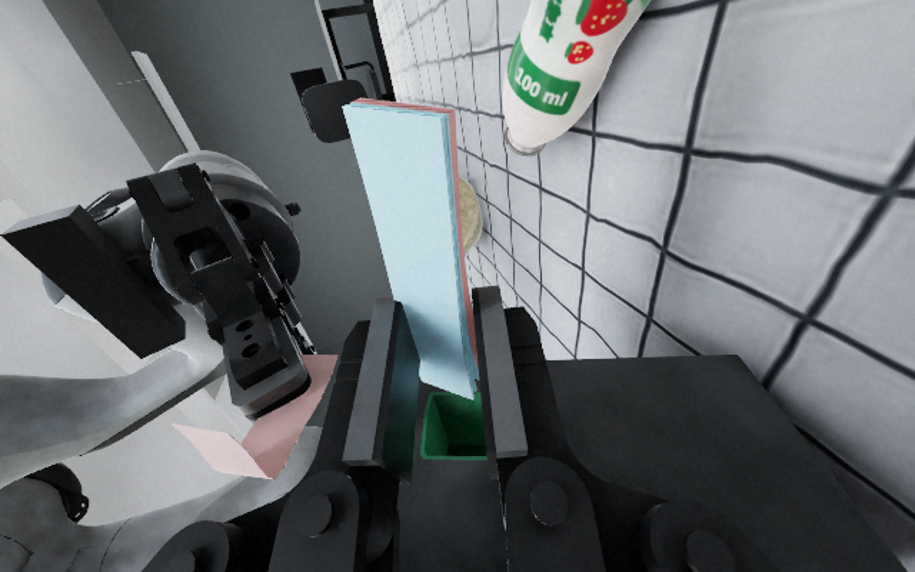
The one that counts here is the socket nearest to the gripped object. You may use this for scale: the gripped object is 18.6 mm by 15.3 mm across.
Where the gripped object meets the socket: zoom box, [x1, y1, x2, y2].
[270, 140, 690, 560]
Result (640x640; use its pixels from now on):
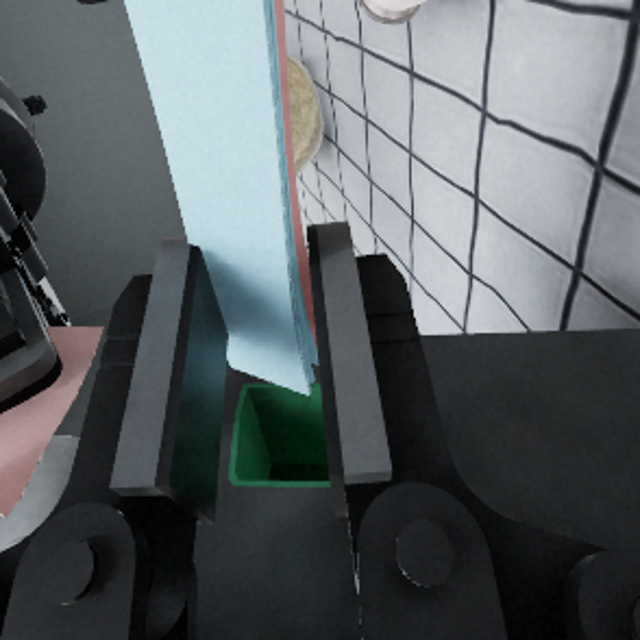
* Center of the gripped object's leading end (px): (282, 347)
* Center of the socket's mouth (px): (292, 430)
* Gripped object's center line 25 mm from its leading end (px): (265, 275)
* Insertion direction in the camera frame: [0.13, 0.78, 0.61]
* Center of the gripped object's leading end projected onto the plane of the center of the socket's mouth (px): (294, 400)
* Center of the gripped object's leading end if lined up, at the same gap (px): (279, 377)
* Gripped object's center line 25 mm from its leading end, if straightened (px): (262, 258)

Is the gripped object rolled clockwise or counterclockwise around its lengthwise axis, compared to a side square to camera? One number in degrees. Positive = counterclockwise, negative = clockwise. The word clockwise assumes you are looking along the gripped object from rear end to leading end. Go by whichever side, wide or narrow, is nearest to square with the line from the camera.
-35.2

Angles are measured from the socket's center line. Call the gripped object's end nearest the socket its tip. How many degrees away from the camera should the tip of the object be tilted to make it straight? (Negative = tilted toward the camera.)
-9.1°

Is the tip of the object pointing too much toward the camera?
No

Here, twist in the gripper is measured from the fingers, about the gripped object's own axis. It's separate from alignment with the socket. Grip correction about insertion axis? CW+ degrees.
-24.7°

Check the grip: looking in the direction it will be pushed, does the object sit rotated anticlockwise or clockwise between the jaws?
It sits rotated clockwise between the jaws.

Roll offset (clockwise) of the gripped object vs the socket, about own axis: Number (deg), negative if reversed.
+20.4

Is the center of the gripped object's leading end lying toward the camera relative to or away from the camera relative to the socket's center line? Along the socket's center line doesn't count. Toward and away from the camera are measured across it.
Away

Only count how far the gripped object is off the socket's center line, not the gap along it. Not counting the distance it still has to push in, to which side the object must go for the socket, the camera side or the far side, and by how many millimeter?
To the camera side, 6.9 mm.
